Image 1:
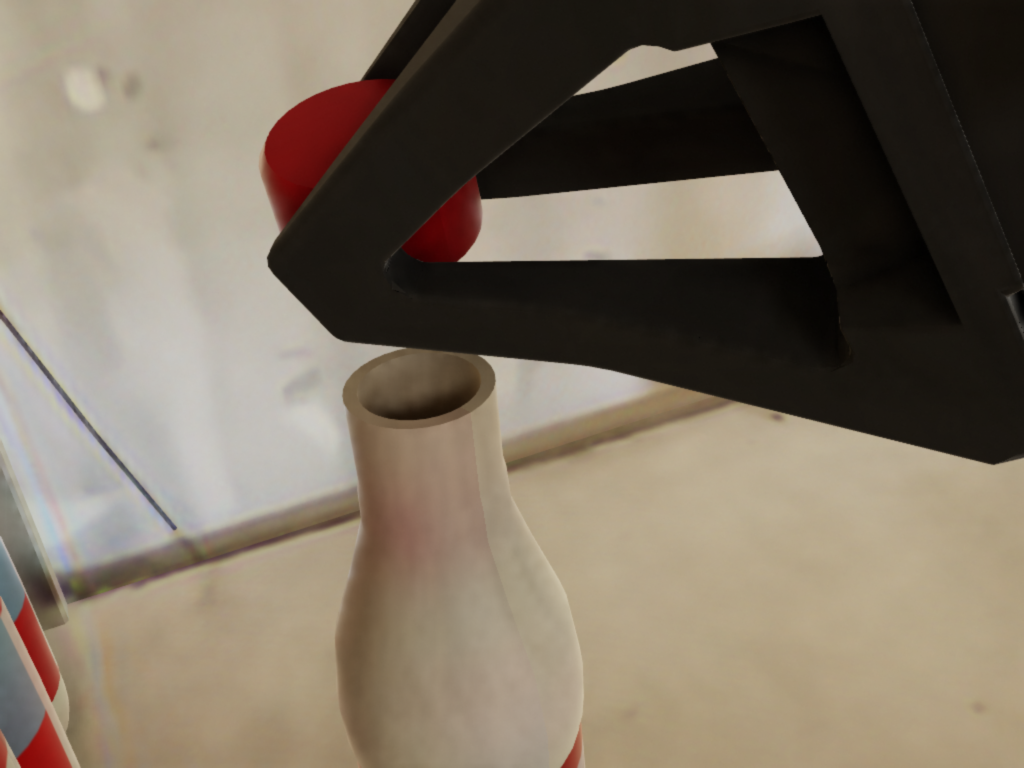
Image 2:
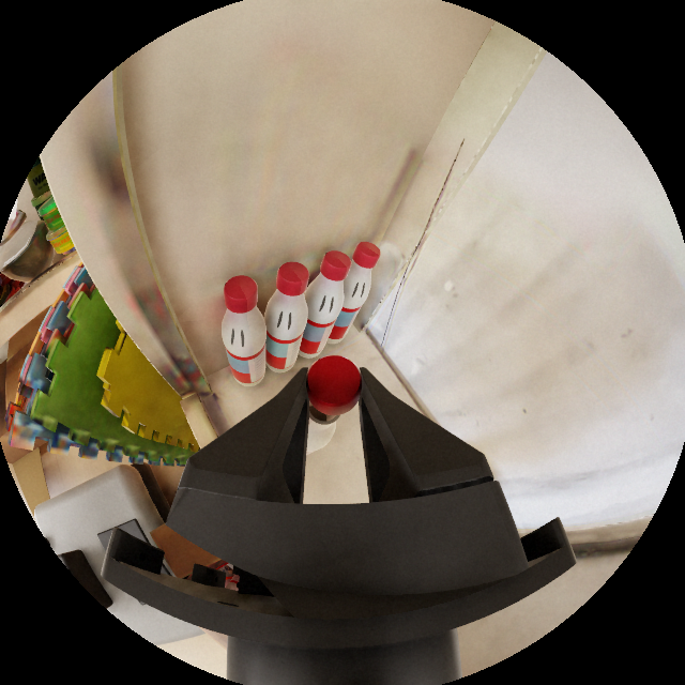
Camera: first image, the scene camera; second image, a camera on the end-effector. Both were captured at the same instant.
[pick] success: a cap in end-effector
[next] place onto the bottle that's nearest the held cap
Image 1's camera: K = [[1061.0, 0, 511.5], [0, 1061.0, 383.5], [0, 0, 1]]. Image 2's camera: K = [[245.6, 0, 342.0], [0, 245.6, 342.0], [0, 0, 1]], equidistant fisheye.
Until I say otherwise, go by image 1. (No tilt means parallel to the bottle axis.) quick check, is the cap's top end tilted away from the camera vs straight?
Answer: no

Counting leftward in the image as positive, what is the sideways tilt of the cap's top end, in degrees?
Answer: 5°

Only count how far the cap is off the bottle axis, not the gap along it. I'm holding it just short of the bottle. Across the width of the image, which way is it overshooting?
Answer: To the left.

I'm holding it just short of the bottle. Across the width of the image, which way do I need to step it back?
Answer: To the right.
